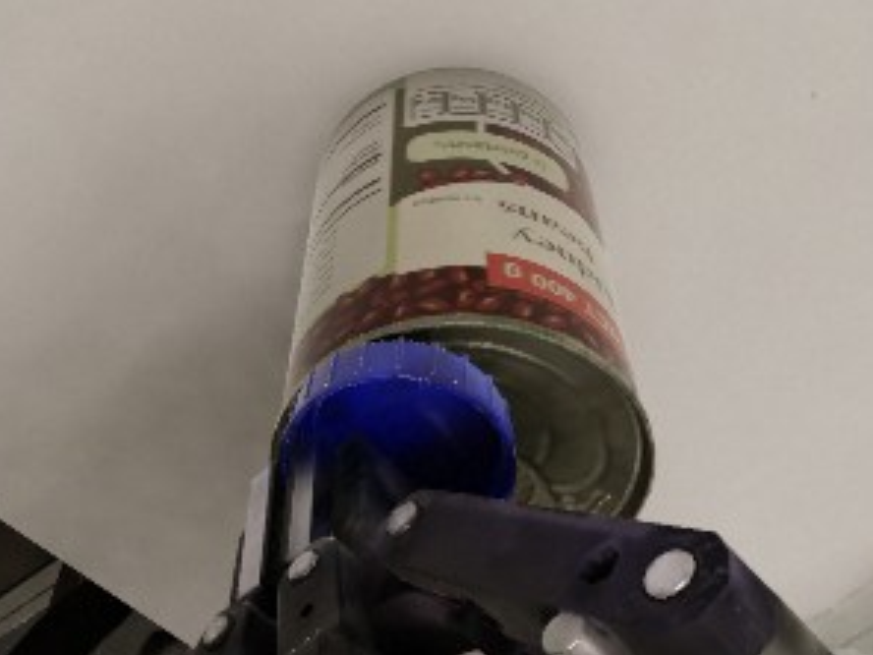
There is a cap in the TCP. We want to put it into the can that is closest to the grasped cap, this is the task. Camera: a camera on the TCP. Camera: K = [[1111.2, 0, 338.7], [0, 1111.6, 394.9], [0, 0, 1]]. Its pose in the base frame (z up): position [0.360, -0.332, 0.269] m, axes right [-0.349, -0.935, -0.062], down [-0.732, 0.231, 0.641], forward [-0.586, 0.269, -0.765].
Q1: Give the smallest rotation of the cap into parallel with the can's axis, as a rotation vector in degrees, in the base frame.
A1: [1, -3, 0]

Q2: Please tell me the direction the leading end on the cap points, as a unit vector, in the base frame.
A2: [-0.06, -0.02, -1.00]

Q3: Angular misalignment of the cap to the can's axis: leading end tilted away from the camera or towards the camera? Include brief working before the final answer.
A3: If it were straight, the cap would be seen about 42° from end-on
It's seen about 39° from end-on
Its back end leans 42 - 39 = 3° towards the camera, so its leading end points away from the camera
Answer: Away

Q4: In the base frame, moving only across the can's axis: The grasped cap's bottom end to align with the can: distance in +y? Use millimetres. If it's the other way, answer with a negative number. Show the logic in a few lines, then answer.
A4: Move right ≈ 10.9 mm, along [-0.30, -0.95, 0.00]
Move away from the camera ≈ 22.8 mm, along [-0.95, 0.30, 0.00]
y: 10.9 × -0.95 + 22.8 × 0.3 = -3.5 mm
Answer: -3.5

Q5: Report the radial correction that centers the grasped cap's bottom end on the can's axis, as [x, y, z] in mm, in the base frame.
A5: [-25.0, -3.7, 0.0]

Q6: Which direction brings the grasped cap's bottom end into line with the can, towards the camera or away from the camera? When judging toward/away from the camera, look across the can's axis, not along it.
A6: Away

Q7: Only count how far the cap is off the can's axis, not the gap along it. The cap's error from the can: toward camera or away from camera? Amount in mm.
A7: Toward camera, 22.8 mm.

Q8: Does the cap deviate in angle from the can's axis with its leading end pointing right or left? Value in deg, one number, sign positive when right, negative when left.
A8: 2

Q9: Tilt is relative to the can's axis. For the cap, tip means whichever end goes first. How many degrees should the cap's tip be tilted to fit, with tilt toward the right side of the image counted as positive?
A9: -2°
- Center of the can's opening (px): x=459, y=477
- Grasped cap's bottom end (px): x=400, y=427
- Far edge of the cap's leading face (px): x=402, y=509
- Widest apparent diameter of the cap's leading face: 221 px
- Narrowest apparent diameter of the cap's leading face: 172 px
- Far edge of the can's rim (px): x=457, y=598
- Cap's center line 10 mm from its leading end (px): x=397, y=464
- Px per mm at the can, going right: 5.1
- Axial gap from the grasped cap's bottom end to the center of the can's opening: 11.1 mm
